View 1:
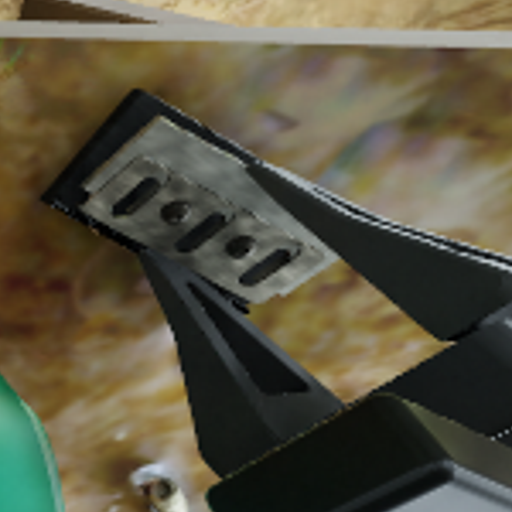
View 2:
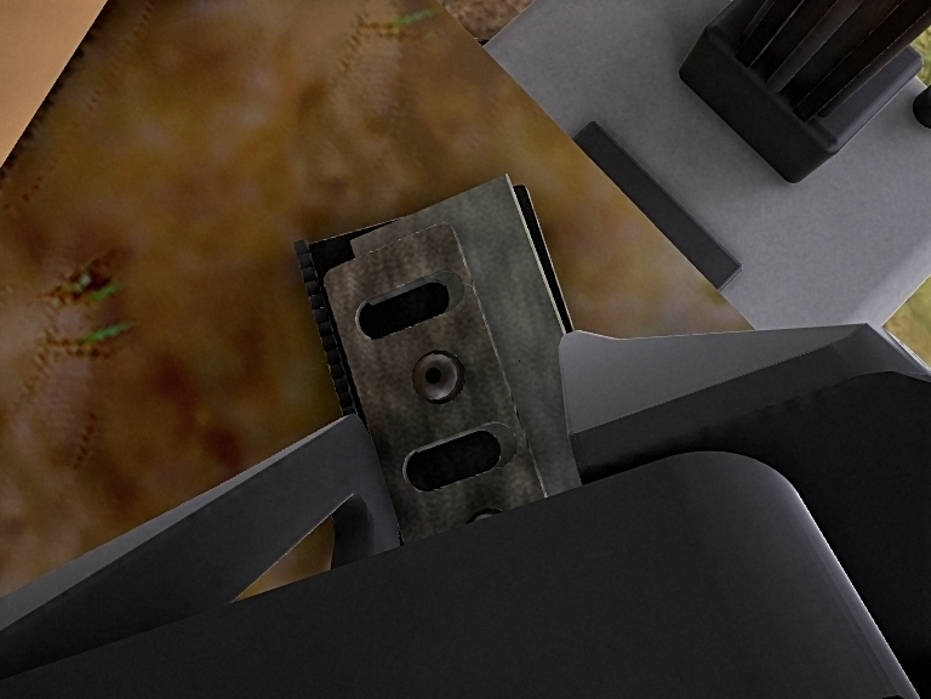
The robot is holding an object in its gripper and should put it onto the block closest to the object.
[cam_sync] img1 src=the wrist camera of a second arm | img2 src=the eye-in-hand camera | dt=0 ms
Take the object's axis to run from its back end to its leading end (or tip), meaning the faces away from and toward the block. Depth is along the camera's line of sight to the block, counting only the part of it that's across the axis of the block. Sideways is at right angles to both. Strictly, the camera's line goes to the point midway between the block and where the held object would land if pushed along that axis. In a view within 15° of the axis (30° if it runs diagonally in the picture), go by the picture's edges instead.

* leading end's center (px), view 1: (212, 213)
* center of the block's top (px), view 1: (195, 206)
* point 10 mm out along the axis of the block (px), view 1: (215, 216)
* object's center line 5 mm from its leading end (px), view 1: (218, 222)
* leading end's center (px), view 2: (491, 448)
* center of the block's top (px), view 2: (485, 450)
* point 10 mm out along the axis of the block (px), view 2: (489, 449)
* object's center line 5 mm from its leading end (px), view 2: (484, 448)
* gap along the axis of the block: 8.4 mm
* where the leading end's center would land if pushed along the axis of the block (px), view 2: (488, 449)
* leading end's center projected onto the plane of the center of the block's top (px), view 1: (196, 205)
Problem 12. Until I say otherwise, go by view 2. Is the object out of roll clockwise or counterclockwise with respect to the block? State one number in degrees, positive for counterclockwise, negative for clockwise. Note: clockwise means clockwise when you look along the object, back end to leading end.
0
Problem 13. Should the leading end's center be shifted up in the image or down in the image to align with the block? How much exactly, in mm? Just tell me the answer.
down, 0.2 mm
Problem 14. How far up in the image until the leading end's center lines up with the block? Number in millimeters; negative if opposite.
-0.2
